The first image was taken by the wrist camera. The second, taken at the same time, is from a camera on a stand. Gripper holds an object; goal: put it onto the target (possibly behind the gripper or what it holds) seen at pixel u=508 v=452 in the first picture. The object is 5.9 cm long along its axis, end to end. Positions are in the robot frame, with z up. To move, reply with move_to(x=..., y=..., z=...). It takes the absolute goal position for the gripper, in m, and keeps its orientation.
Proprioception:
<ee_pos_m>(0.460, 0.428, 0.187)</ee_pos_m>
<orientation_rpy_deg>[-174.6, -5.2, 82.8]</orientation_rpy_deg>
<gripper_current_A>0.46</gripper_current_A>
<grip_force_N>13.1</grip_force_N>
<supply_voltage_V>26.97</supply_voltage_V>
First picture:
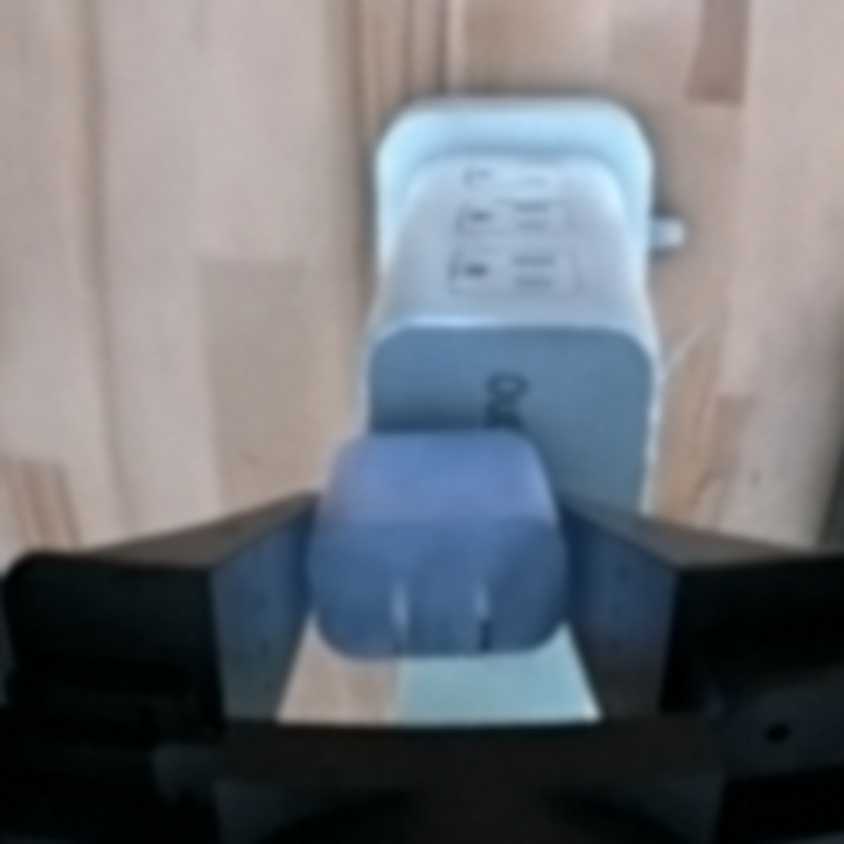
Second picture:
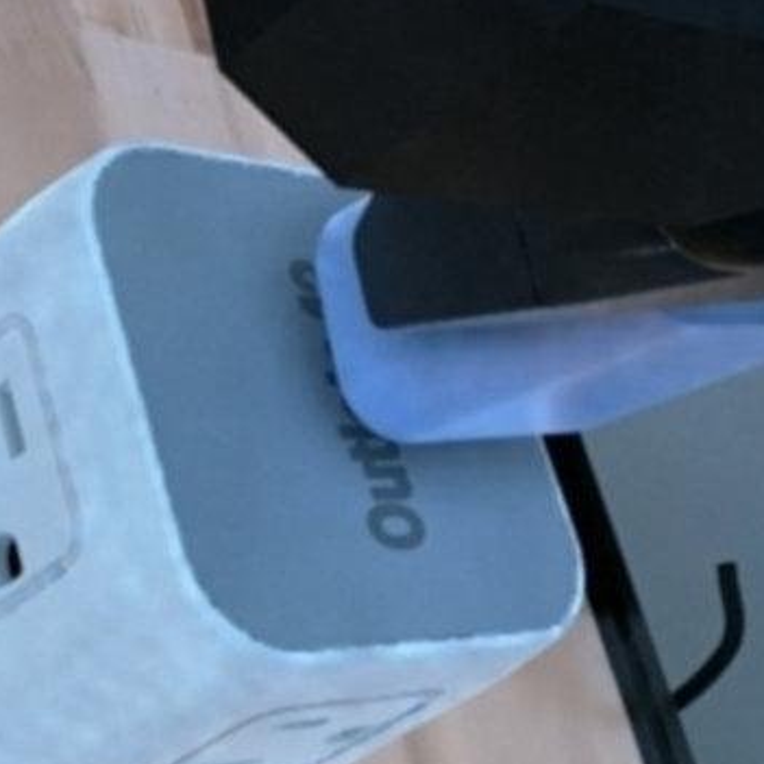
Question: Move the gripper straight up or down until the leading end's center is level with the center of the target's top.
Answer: move_to(x=0.460, y=0.428, z=0.180)
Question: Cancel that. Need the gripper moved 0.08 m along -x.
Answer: move_to(x=0.380, y=0.428, z=0.187)
